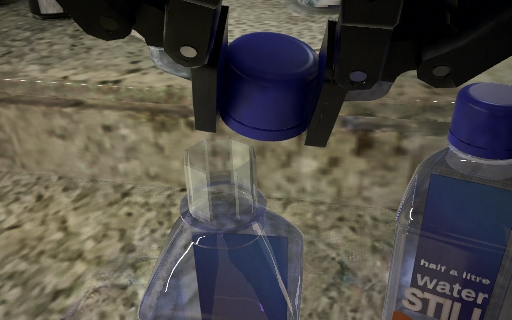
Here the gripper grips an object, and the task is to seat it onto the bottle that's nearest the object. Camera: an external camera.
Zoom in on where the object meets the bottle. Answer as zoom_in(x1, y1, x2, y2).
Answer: zoom_in(170, 0, 440, 270)
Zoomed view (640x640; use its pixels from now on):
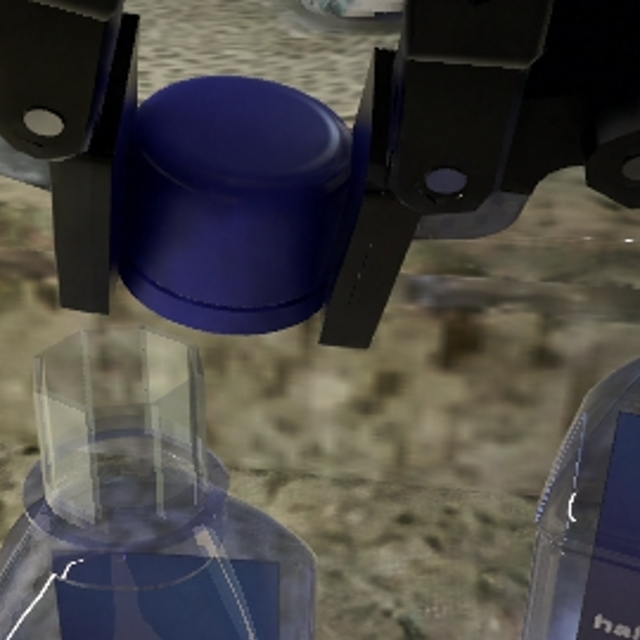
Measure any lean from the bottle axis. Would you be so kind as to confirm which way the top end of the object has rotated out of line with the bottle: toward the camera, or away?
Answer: Toward
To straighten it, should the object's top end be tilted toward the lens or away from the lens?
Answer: Away from the lens, 13 degrees.
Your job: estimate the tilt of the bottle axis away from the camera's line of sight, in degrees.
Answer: 60°
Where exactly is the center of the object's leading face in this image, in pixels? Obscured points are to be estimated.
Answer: (225,262)
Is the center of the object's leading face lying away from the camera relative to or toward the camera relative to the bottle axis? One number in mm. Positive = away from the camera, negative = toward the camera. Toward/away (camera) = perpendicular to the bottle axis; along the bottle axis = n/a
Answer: 4.4
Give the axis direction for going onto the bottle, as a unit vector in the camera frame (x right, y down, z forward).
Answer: [0.02, 0.86, 0.51]
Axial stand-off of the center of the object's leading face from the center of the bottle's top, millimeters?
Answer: 13.7 mm
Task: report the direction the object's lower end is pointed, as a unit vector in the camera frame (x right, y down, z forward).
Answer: [-0.11, 0.73, 0.68]
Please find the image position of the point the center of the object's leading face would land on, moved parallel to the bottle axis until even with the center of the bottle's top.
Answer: (226,346)
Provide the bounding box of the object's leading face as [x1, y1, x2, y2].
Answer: [115, 199, 333, 335]
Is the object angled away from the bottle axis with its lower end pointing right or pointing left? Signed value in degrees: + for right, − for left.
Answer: -7
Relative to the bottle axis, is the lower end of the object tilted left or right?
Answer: Left
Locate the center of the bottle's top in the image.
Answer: (117,366)
